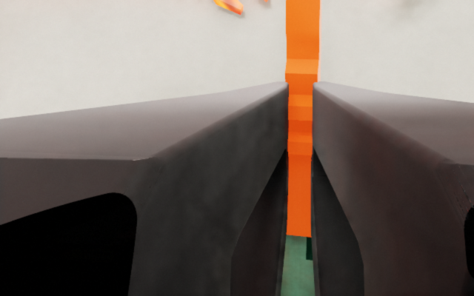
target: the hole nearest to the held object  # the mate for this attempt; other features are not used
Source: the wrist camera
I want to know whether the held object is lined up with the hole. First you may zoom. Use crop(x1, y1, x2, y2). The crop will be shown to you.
crop(214, 36, 474, 296)
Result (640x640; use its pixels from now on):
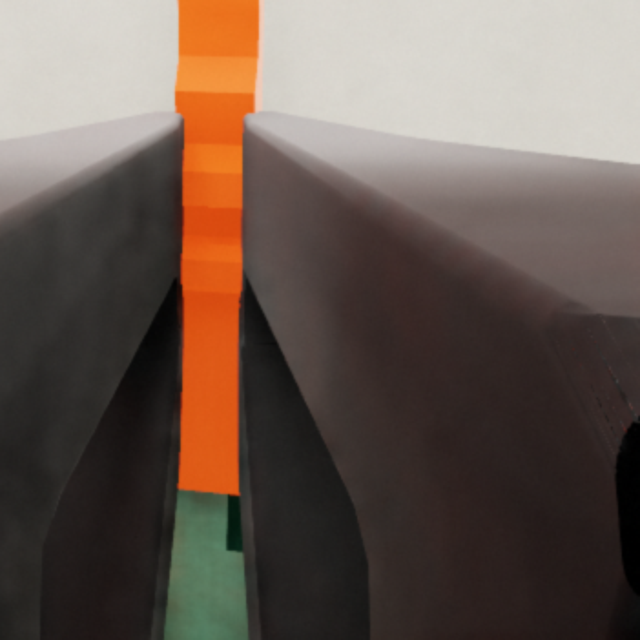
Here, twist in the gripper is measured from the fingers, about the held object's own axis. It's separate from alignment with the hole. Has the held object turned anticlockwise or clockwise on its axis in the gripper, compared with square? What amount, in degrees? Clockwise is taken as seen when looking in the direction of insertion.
clockwise, 7°
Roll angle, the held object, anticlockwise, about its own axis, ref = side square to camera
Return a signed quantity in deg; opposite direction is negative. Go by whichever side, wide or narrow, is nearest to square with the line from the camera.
-7
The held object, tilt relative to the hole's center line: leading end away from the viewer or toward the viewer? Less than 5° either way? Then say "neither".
neither
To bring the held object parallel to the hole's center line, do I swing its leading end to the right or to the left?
left
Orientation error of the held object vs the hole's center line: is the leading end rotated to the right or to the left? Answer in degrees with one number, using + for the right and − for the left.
+4
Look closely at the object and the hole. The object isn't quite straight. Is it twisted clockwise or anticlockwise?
clockwise
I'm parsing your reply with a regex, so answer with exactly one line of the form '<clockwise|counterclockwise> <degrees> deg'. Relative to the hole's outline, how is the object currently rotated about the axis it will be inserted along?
clockwise 6 deg
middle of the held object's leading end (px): (212, 486)
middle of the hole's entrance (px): (280, 511)
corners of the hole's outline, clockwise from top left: (229, 465), (328, 476), (337, 563), (226, 550)
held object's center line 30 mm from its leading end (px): (216, 127)
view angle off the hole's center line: 55°
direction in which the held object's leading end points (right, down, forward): [0.04, 0.90, 0.43]
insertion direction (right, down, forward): [-0.03, 0.90, 0.43]
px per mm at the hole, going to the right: 12.7
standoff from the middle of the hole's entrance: 0.19 cm
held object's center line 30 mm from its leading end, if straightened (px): (249, 127)
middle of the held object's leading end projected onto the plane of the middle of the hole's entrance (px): (210, 505)
